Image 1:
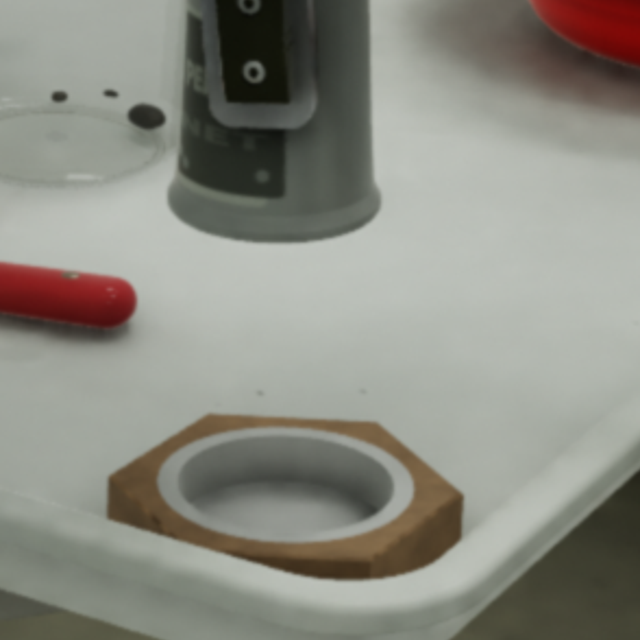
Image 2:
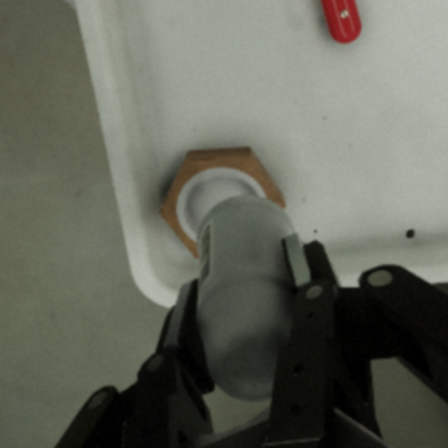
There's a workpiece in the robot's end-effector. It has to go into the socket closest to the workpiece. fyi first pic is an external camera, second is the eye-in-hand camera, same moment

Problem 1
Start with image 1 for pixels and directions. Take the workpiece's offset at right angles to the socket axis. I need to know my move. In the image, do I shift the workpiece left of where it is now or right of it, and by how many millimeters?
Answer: Right of it, 4.7 mm
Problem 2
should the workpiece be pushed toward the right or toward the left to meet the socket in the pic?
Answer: toward the right
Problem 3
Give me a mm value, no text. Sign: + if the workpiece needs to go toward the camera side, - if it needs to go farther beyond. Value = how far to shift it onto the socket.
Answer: 18.9
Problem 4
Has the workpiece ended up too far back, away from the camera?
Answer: Yes
